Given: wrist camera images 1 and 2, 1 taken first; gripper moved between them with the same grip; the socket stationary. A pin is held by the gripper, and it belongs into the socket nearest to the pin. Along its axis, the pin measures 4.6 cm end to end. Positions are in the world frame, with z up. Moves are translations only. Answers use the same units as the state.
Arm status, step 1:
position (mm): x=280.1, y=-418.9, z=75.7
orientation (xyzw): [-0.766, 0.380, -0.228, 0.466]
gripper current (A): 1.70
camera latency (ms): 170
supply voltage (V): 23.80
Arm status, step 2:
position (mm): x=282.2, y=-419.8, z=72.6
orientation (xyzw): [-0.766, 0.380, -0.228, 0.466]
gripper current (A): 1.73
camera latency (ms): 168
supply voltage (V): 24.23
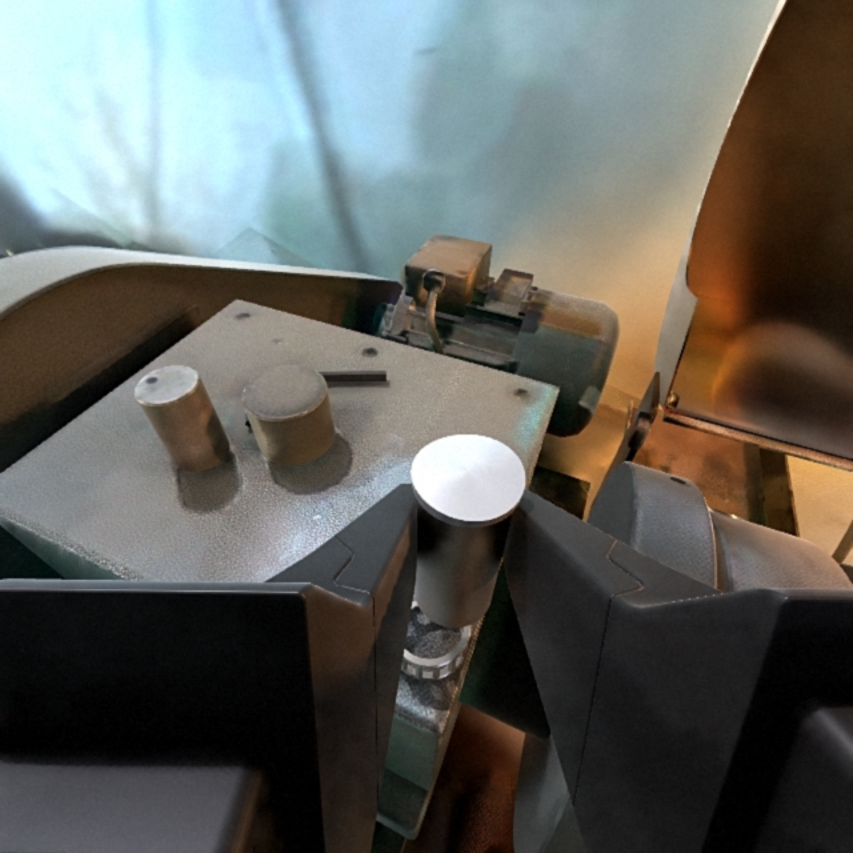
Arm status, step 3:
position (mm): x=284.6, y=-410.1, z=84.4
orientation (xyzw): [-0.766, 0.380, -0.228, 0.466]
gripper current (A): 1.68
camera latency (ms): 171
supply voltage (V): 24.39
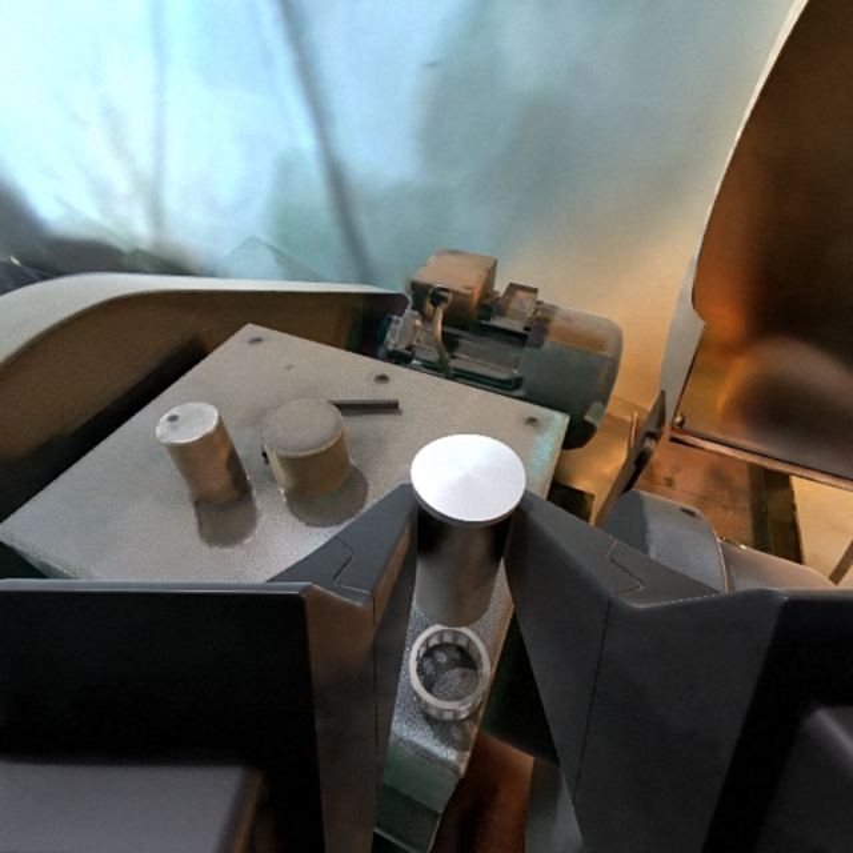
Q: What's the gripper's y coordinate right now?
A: -410.1
